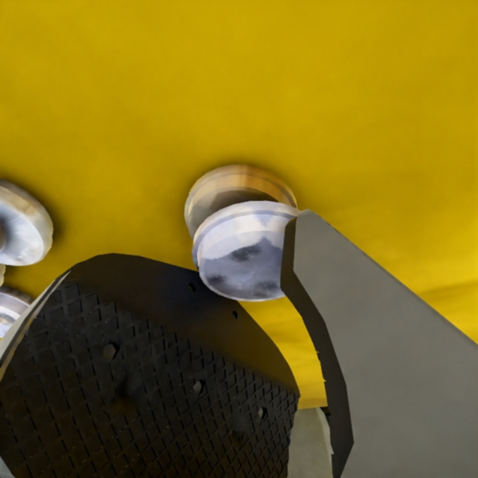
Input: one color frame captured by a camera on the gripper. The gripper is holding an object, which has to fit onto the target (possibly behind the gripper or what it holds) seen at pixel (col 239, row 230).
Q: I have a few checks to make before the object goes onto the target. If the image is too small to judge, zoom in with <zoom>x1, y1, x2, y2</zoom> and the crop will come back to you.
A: <zoom>140, 120, 390, 370</zoom>
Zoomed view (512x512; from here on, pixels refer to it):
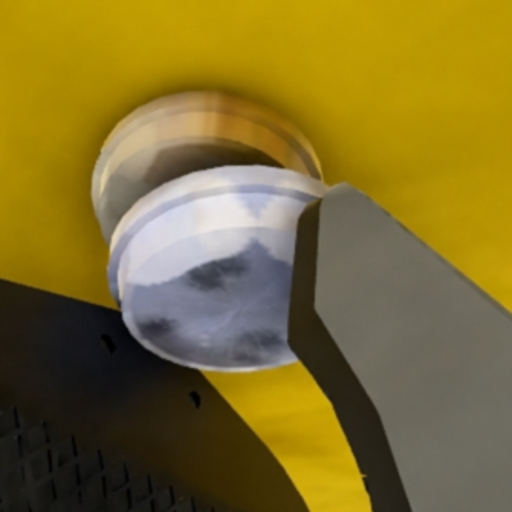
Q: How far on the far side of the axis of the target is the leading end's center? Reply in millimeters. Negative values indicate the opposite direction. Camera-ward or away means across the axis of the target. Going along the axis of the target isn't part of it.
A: -0.5
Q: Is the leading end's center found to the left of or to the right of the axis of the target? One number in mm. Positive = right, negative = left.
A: 3.8
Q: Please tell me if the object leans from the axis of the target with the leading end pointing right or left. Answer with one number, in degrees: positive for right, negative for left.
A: -6
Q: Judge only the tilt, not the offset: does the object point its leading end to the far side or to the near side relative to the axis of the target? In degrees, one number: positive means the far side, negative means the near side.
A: -5
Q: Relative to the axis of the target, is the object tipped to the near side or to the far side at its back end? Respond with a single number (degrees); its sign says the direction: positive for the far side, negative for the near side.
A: 5
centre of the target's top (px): x=204, y=227
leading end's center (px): x=237, y=257
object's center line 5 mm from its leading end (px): x=240, y=296
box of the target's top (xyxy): [98, 135, 313, 299]
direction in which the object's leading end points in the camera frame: [-0.02, -0.75, 0.67]
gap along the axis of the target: 4.6 mm
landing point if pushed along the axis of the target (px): x=239, y=227
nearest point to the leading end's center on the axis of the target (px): x=200, y=256
